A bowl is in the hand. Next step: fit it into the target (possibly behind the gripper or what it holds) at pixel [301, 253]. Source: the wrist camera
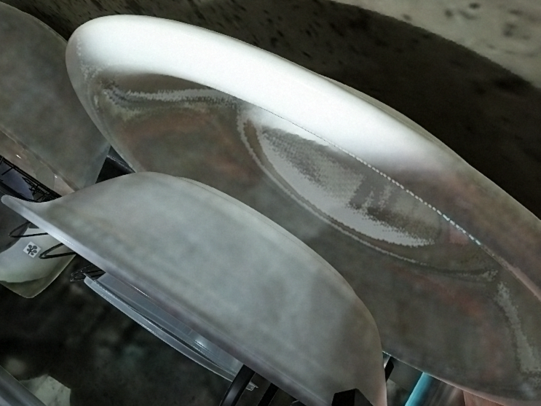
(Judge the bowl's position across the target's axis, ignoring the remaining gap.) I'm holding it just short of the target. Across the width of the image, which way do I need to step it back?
To the right.
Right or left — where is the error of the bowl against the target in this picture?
Left
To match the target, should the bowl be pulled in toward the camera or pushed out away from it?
Pulled in
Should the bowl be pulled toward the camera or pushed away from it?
pulled
